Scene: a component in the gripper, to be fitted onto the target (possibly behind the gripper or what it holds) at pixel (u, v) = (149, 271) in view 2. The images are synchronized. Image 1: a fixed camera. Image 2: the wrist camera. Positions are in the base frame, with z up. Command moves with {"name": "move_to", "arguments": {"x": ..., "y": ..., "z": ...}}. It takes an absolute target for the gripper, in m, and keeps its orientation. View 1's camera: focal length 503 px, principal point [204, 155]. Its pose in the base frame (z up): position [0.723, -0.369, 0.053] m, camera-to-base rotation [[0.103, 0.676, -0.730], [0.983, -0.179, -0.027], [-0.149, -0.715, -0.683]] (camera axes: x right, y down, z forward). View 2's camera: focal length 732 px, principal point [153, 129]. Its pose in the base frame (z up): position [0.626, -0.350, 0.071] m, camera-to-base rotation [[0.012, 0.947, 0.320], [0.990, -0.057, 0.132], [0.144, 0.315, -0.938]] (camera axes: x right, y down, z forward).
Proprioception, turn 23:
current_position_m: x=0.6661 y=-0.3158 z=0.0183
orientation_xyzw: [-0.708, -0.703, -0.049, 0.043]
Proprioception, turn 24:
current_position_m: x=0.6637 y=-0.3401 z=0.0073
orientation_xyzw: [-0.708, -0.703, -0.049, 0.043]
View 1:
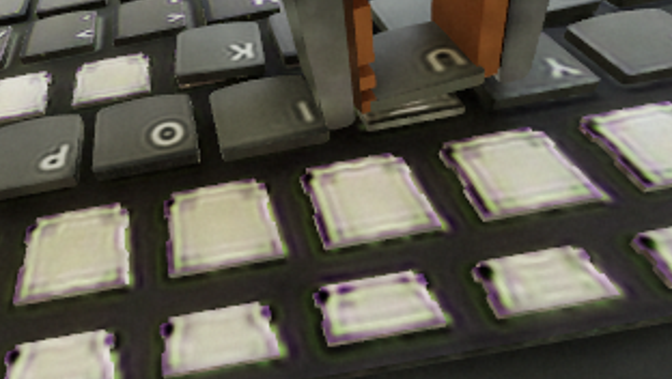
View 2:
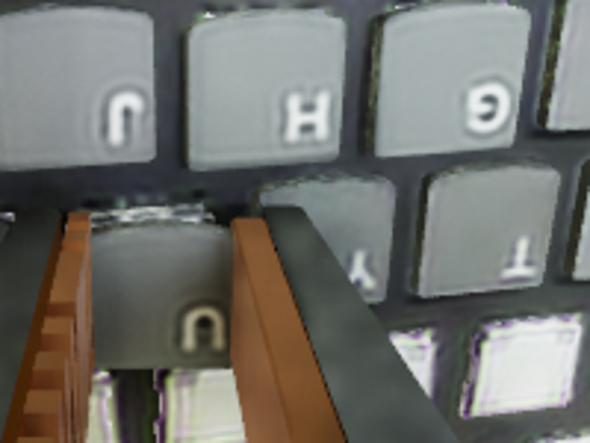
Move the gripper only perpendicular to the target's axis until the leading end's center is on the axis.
{"name": "move_to", "arguments": {"x": 0.6636, "y": -0.3407, "z": 0.0073}}
